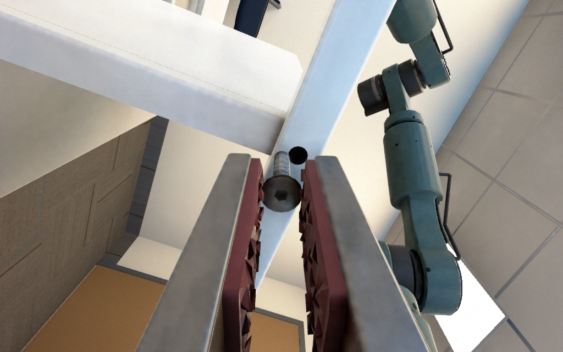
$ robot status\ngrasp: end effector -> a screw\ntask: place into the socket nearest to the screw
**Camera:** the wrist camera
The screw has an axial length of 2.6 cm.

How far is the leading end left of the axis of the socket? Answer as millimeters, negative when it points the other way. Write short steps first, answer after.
Leading end at [281, 157], socket at [297, 155]
Gap along the axis ≈ 1.9 mm
Pushed straight in, it lands at [282, 155]
Its miss has a component of 15.9 px left
Scale that way ≈ 3.07 px/mm
Offset = 15.9 / 3.07 = 5.2 mm
So: 5.2
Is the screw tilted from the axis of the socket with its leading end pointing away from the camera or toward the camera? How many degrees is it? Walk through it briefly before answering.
Leading end at [281, 157]
20 mm back along its center line: [281, 184]
If it were straight, that would be at [280, 184]
The difference has a component of 0.4 px toward the camera
At about 3.46 px/mm, that's 0.4 / 3.46 = 0.1 mm
Its tail end leans asin(0.1 / 20) = 0° that way
So: 0°
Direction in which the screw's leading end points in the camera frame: [0.01, -0.41, 0.91]
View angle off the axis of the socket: 21°
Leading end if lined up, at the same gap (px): [298, 157]
